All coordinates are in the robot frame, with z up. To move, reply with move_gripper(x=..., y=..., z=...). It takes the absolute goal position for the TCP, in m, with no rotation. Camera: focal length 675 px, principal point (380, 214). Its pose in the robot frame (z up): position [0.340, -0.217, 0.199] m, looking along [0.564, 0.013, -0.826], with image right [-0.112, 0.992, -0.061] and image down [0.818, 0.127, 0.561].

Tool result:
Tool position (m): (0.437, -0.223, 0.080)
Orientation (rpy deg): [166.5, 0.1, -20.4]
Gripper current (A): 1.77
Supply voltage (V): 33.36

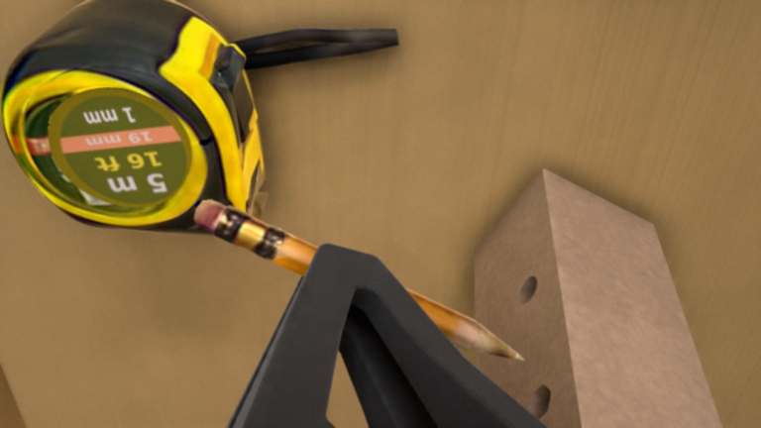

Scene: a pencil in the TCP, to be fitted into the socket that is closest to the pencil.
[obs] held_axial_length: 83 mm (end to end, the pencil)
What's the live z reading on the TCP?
0.080 m
